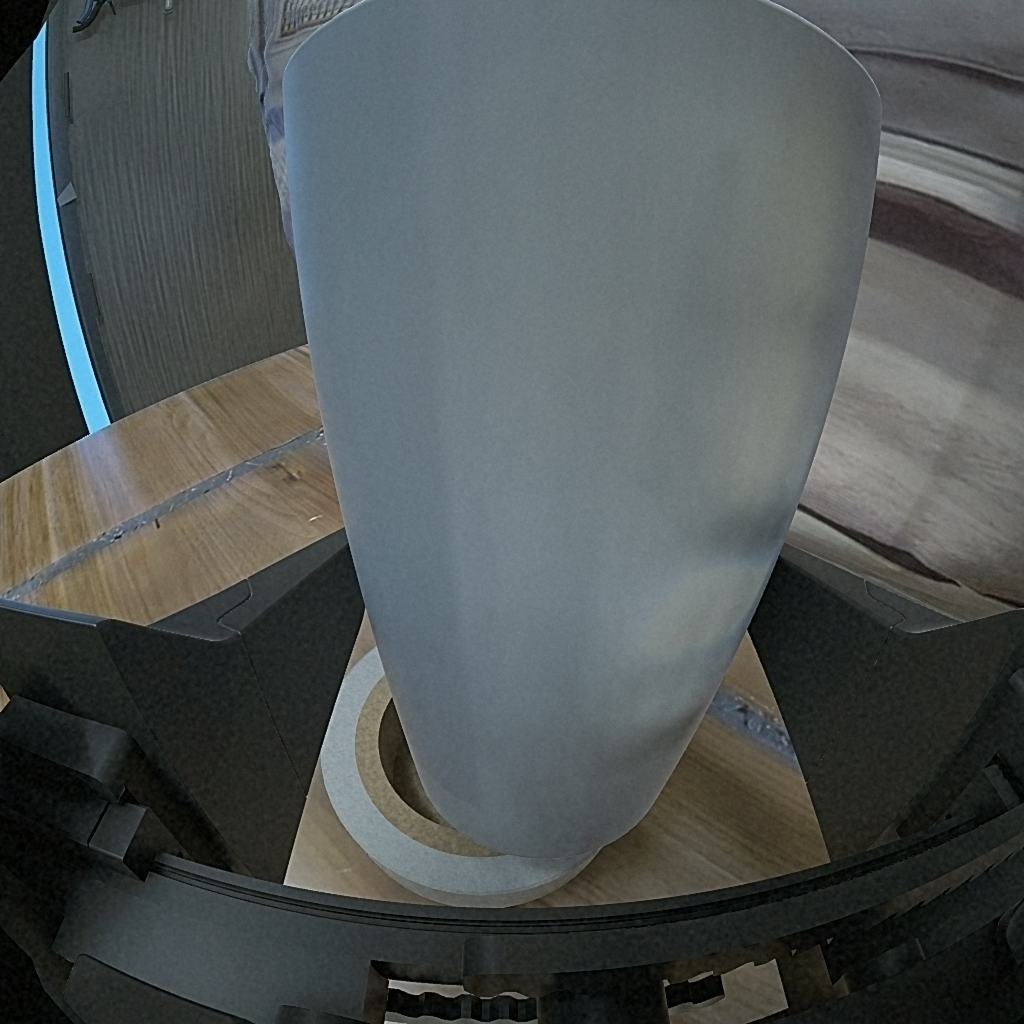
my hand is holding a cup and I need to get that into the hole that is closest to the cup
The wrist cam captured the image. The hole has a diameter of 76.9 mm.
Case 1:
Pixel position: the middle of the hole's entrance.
(480, 735)

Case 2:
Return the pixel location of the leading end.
(542, 748)

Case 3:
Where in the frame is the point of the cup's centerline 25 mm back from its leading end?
(547, 693)

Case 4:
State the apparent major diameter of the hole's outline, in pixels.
205

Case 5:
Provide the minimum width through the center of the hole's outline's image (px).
178

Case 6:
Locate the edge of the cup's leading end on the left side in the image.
(419, 739)

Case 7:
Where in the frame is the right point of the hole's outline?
(583, 742)

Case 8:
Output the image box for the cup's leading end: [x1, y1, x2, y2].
[417, 662, 663, 860]

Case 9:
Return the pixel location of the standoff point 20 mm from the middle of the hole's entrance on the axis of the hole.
(480, 710)

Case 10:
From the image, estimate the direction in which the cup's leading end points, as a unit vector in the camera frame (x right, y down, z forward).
[-0.02, 0.88, 0.48]

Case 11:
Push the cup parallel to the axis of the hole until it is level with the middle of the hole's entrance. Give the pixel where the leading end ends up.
(532, 793)

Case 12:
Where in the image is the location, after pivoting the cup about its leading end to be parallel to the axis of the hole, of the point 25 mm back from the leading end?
(550, 707)

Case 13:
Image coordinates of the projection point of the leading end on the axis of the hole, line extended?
(479, 680)

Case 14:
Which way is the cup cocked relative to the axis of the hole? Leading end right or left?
right

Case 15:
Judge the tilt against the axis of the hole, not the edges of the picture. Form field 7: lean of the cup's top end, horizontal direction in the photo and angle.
Left, 2°

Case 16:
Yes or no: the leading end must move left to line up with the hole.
yes

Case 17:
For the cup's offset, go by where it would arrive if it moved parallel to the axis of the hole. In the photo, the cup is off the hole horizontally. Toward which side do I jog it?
The left side

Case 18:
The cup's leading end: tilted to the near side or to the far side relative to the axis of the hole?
near side

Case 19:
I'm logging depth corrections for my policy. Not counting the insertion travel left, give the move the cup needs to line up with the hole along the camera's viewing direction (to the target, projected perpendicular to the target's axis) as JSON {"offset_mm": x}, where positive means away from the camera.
{"offset_mm": 22}

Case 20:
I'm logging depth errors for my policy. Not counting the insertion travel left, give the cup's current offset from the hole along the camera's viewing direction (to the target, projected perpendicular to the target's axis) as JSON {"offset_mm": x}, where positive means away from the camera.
{"offset_mm": -22}

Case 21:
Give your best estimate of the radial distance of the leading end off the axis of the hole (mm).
30
